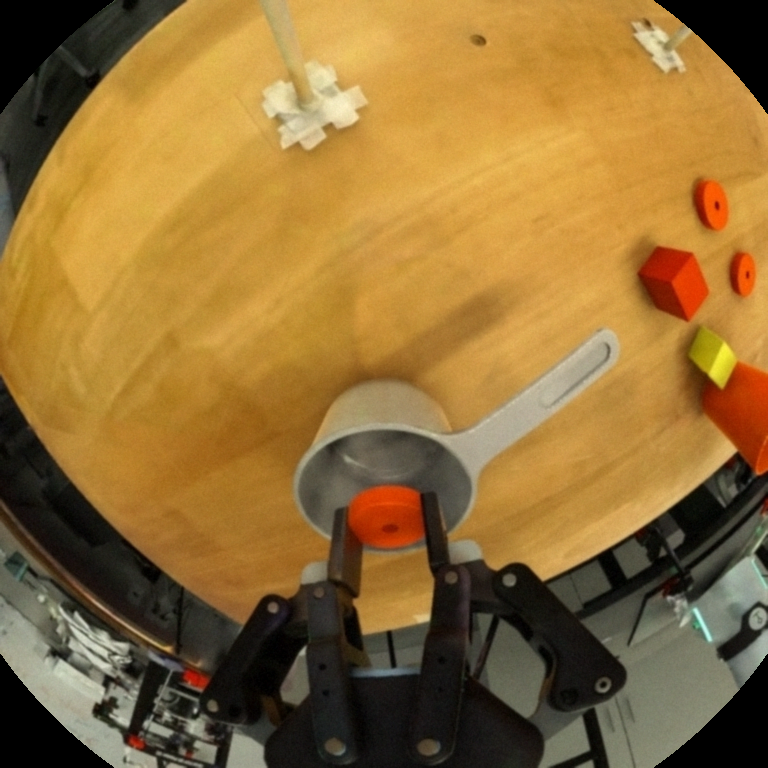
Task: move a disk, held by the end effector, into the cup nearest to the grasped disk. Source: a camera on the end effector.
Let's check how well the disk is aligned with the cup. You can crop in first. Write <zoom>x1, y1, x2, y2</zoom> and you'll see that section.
<zoom>210, 360, 520, 670</zoom>
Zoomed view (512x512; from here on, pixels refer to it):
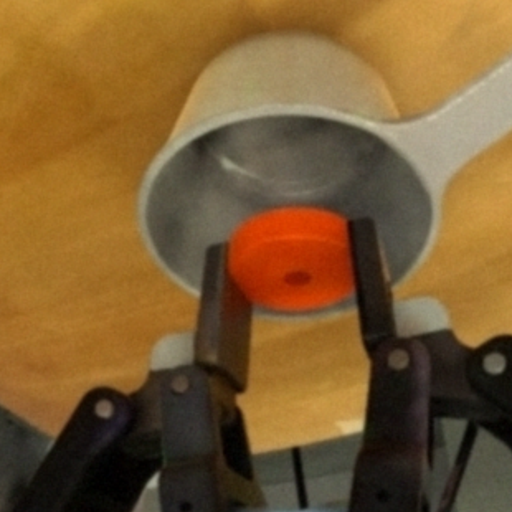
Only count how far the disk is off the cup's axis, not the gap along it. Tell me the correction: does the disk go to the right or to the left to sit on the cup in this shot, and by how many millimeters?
To the left, 1.7 millimeters
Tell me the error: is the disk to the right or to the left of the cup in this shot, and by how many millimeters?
To the right, 1.7 millimeters
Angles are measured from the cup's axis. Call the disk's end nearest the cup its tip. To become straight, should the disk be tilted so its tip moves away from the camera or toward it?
It should be tilted so its tip moves away from the camera.
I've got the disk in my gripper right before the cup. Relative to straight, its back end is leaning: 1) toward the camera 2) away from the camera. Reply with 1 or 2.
2
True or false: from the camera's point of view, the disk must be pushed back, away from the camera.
False
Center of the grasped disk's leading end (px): (295, 248)
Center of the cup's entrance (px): (289, 234)
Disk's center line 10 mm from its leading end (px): (296, 278)
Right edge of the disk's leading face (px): (361, 245)
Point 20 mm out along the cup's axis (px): (288, 289)
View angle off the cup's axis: 46°
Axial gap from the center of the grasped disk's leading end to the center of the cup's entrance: 4.2 mm
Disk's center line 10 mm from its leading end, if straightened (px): (295, 275)
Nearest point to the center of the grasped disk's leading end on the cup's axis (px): (288, 245)
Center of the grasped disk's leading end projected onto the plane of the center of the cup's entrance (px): (295, 237)
